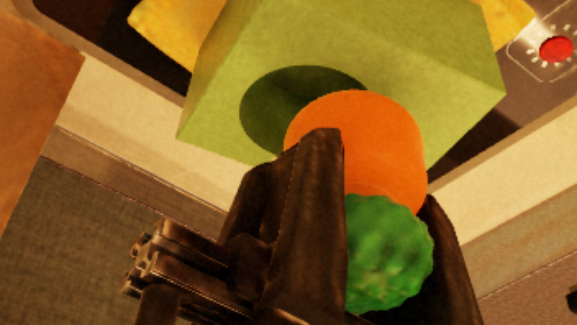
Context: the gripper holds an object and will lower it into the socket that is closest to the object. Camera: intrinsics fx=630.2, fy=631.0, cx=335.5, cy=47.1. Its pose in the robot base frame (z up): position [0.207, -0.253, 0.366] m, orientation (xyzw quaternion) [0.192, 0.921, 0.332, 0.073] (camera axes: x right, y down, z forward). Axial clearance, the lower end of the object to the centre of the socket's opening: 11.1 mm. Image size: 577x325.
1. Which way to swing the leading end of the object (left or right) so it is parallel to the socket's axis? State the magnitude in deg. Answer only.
0°
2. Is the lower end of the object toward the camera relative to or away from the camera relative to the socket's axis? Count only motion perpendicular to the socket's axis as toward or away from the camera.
Toward
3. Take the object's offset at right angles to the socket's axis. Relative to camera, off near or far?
Near
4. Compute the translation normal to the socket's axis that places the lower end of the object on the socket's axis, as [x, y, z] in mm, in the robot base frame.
[13.9, 0.0, 0.0]
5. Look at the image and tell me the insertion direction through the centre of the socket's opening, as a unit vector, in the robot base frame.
[0.00, 0.00, -1.00]
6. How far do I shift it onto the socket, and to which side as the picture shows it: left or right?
12.6 mm to the left
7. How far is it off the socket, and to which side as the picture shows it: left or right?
12.6 mm to the right
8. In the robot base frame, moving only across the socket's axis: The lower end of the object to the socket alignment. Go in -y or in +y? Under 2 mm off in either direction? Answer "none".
none
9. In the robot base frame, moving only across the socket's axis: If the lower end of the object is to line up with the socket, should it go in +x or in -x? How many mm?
13.9 mm +x
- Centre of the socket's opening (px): (308, 117)
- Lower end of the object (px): (353, 132)
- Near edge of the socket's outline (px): (307, 64)
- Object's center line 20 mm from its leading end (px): (354, 192)
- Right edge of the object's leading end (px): (415, 133)
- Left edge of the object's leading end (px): (290, 131)
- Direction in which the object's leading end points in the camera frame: [0.00, -0.63, 0.78]
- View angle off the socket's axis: 46°
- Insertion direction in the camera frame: [0.01, -0.64, 0.77]
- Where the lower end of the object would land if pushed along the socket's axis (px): (352, 103)
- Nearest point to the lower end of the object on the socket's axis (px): (306, 146)
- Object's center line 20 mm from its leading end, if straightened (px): (354, 192)
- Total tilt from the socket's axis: 1°
